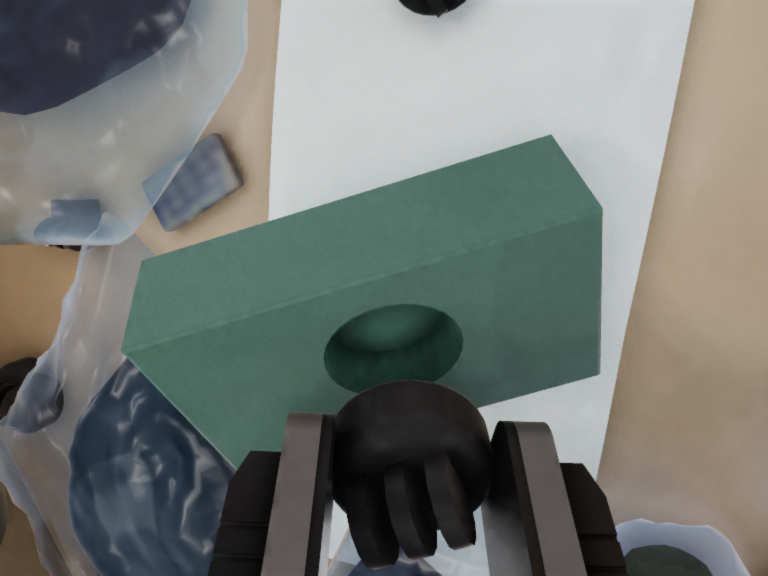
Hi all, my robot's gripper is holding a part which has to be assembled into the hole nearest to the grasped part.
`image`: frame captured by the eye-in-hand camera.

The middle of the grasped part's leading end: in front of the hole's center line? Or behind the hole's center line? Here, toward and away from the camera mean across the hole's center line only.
In front

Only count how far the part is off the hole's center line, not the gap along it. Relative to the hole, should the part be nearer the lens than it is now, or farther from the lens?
Farther

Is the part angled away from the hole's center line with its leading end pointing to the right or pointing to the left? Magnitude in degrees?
Right, 6°

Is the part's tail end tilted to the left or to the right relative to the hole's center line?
Left

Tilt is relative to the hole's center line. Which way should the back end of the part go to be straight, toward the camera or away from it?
Away from the camera, by 14°.

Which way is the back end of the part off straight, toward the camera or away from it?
Toward the camera, by 14°.

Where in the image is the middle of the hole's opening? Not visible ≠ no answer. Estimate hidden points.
[394, 353]

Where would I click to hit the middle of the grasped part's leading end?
[408, 438]

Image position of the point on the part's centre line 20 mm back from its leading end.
[413, 544]

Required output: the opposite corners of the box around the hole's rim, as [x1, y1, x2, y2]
[323, 304, 463, 395]

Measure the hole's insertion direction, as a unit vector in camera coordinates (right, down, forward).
[-0.14, -0.69, 0.71]

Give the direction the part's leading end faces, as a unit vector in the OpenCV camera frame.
[0.00, -0.52, 0.86]
